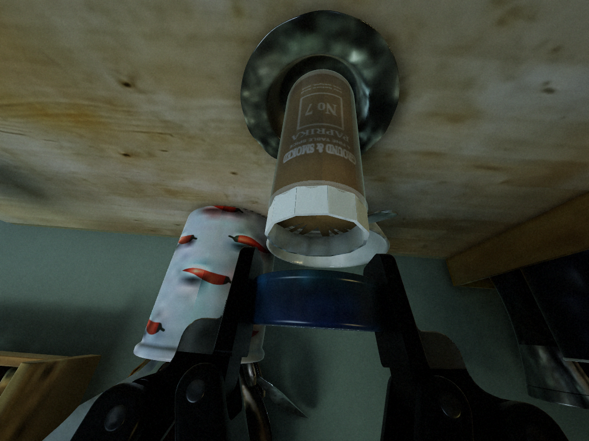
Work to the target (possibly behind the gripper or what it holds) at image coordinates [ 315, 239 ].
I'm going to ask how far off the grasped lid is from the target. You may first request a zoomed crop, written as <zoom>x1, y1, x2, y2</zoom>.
<zoom>210, 140, 440, 370</zoom>
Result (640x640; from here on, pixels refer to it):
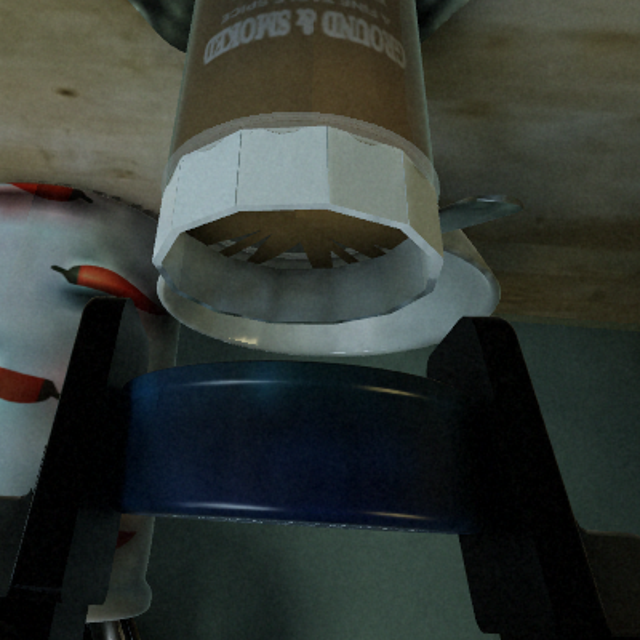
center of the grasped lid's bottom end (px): (290, 405)
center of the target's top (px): (294, 276)
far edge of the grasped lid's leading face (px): (290, 431)
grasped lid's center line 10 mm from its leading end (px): (290, 475)
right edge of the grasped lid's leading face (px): (464, 411)
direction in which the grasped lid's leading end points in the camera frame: [0.05, -0.88, 0.48]
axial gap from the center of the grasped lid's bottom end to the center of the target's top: 19 mm
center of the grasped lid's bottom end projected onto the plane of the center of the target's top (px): (293, 292)
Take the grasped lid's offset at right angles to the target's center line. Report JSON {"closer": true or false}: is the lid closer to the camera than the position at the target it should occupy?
{"closer": false}
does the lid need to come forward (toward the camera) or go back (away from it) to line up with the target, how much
forward, 6 mm
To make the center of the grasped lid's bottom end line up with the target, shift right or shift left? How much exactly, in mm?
0 mm
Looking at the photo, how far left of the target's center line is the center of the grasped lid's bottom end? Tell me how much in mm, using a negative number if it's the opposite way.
0
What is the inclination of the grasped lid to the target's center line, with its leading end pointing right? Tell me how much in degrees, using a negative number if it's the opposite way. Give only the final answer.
-1
